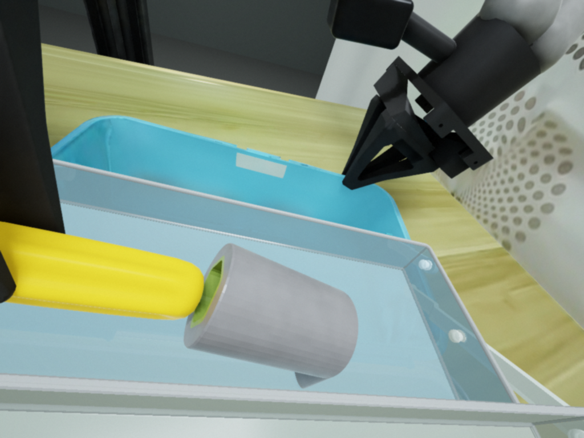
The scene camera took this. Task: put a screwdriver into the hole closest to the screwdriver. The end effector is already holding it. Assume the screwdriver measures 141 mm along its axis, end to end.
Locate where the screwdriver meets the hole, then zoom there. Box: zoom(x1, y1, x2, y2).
zoom(0, 168, 270, 438)
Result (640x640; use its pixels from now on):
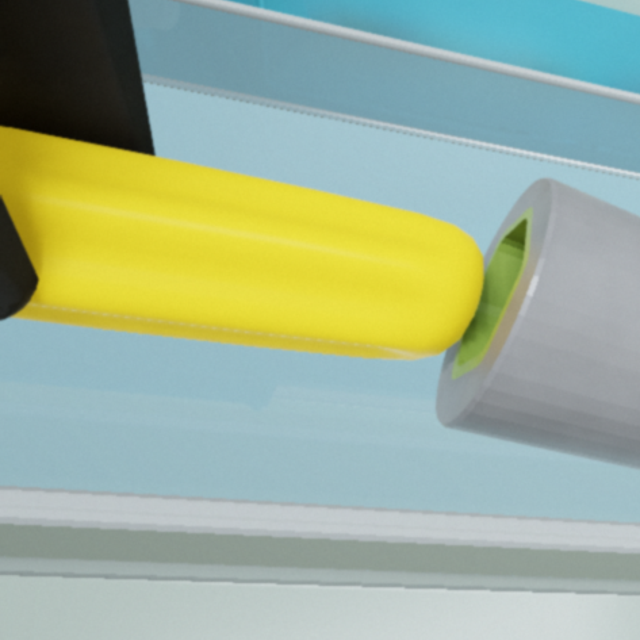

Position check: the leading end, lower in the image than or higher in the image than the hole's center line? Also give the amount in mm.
Lower, 1.6 mm

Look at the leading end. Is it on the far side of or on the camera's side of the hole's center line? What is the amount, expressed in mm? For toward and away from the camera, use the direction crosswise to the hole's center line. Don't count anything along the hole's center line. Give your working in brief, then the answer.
Leading end at [476, 297], hole at [493, 289]
Gap along the axis ≈ 0.8 mm
Pushed straight in, it lands at [481, 299]
Its miss has a component of 7.0 px away from the camera
Scale that way ≈ 1.62 px/mm
Offset = 7.0 / 1.62 = 4.3 mm
=> Far side, 4.3 mm

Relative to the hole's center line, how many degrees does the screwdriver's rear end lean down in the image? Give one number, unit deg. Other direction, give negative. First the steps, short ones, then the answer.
Leading end at [476, 297]
30 mm back along its center line: [205, 253]
If it were straight, that would be at [223, 216]
The difference has a component of 41.8 px down in the image
At about 9.97 px/mm, that's 41.8 / 9.97 = 4.2 mm
Its rear end leans asin(4.2 / 30) = 8° that way, so its leading end points up in the image
=> 8

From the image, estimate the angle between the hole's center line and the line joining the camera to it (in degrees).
77°

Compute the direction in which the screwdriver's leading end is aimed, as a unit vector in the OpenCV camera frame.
[0.85, 0.30, 0.43]
